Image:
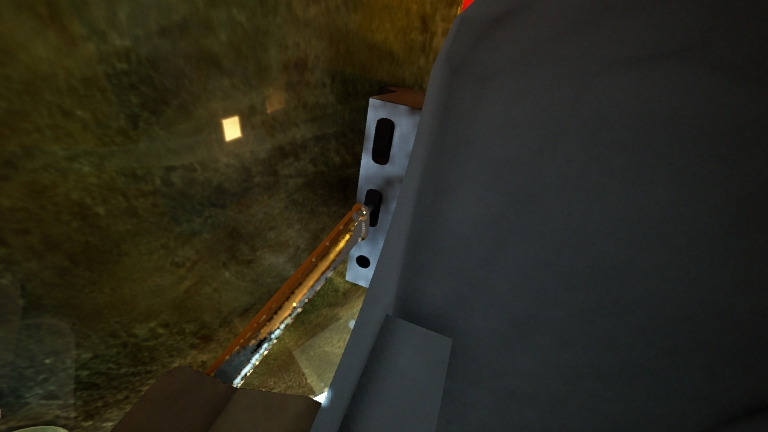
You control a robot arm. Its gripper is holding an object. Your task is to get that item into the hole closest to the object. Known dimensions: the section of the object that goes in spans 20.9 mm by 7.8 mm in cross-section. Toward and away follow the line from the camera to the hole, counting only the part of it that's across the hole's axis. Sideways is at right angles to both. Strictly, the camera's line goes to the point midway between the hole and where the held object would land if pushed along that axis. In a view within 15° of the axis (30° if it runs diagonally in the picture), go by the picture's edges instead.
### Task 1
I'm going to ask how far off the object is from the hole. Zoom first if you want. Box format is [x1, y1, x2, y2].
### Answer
[220, 160, 400, 340]
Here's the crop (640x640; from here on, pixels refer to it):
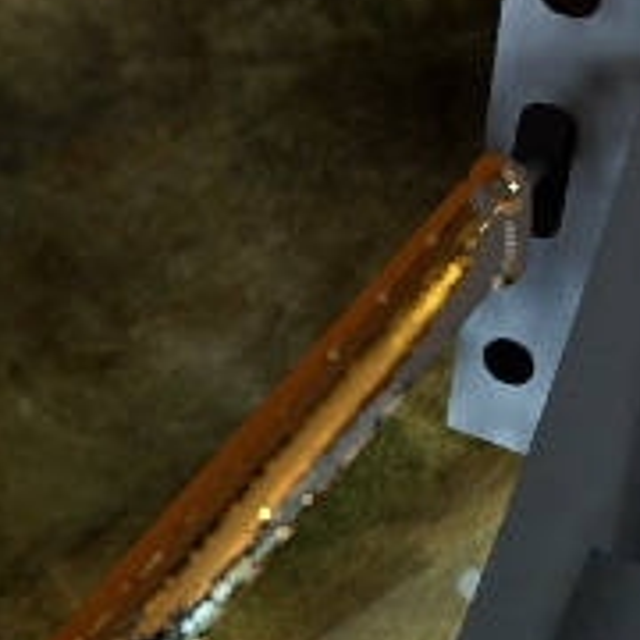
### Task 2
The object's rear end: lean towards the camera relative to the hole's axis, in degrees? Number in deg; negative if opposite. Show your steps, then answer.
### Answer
Leading end at (511, 206)
50 mm back along its center line: (284, 472)
If it were straight, that would be at (326, 419)
The difference has a component of 78.8 px farther from the camera
At about 6.75 px/mm, that's 78.8 / 6.75 = 11.7 mm
Its rear end leans asin(11.7 / 50) = 14° that way, so its leading end points closer to the camera
So: -14
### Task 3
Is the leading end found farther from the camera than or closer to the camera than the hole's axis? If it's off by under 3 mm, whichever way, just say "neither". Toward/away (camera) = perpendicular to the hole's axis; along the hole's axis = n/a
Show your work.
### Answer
Leading end at (511, 206), hole at (539, 172)
Gap along the axis ≈ 12.5 mm
Pushed straight in, it lands at (541, 171)
Its miss has a component of 1.6 px closer to the camera
Scale that way ≈ 5.76 px/mm
Offset = 1.6 / 5.76 = 0.3 mm
So: neither
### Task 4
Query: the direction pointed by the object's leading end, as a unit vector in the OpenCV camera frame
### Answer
[0.43, -0.55, 0.72]
